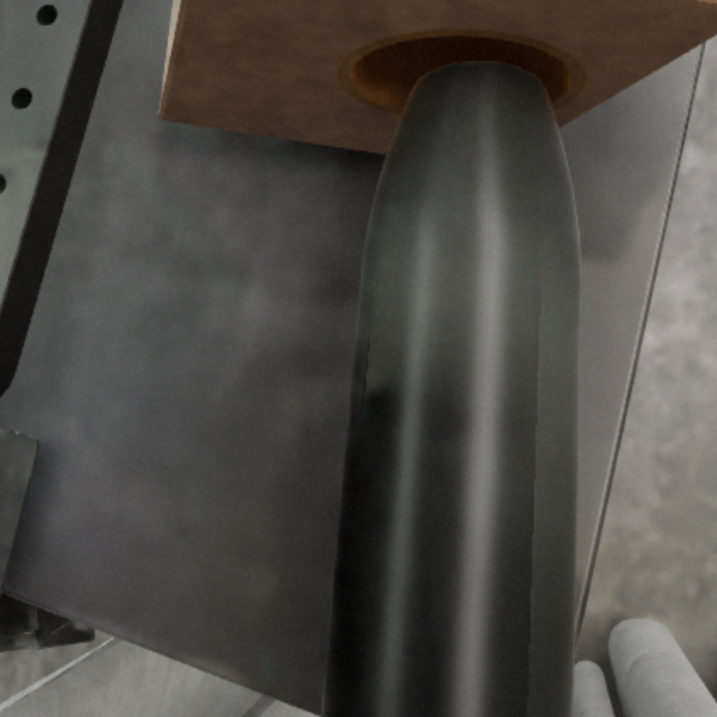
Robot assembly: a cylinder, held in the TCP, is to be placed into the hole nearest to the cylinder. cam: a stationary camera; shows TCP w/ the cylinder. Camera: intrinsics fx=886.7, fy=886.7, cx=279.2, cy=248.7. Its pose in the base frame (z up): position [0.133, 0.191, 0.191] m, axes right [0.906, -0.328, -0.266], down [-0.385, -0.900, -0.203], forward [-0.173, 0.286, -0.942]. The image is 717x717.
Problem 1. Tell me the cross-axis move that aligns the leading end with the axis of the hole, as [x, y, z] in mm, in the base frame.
[-3.5, 1.7, -0.2]
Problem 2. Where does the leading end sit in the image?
(478, 87)
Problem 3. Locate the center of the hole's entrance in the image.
(458, 82)
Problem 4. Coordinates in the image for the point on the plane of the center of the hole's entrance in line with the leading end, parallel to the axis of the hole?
(479, 81)
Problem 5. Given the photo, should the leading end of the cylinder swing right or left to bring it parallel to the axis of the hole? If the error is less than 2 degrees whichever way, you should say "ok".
ok
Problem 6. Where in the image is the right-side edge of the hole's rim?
(571, 85)
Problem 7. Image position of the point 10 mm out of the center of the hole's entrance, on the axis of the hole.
(455, 131)
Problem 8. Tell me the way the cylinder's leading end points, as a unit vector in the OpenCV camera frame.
[0.11, -0.96, 0.25]
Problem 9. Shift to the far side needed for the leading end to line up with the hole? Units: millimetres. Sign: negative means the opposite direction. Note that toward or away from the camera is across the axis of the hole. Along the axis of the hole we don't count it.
0.6
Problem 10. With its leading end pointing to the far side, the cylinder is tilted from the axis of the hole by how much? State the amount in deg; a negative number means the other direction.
4.2
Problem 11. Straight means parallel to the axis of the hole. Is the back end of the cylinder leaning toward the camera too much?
Yes
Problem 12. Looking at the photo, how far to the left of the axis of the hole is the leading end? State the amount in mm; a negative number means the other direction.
-3.9
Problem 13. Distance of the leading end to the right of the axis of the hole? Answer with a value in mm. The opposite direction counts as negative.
3.9
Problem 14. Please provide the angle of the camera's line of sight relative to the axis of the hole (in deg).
68.1
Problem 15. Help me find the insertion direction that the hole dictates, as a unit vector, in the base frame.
[0.43, 0.90, 0.00]
